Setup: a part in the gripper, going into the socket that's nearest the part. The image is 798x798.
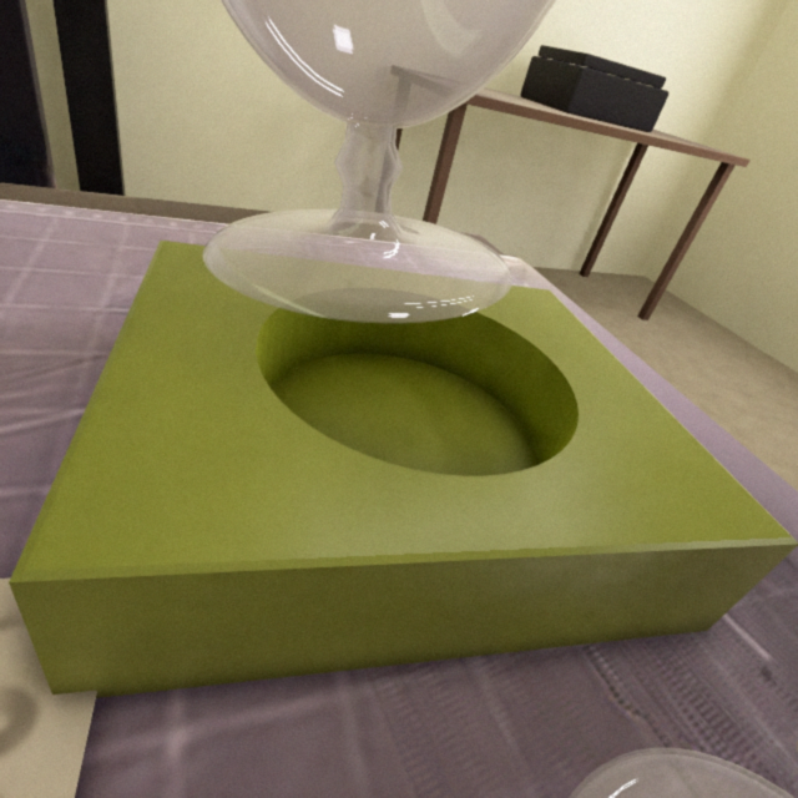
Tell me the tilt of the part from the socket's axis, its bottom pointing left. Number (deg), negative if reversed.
-7

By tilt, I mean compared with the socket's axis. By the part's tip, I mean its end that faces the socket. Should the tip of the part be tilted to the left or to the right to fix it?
The tip should be tilted to the left.

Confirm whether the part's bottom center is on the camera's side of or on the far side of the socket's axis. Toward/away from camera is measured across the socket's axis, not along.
Far side

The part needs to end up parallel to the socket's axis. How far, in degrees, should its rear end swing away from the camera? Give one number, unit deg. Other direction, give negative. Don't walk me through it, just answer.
-1

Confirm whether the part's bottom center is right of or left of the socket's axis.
Left

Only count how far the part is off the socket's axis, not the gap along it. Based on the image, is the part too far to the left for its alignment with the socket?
Yes

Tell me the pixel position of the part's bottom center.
(362, 258)

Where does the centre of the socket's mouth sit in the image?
(422, 360)

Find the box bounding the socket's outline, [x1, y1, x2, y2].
[256, 287, 578, 475]

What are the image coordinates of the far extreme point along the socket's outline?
(428, 296)

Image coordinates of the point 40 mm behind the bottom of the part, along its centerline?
(376, 40)

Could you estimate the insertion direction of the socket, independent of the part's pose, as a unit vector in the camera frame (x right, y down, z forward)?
[-0.21, 0.79, 0.57]

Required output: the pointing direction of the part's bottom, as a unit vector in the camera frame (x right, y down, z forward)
[-0.10, 0.82, 0.56]

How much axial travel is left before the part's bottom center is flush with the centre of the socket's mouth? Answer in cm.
1.57 cm

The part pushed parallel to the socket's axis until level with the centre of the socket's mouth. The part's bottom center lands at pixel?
(351, 320)
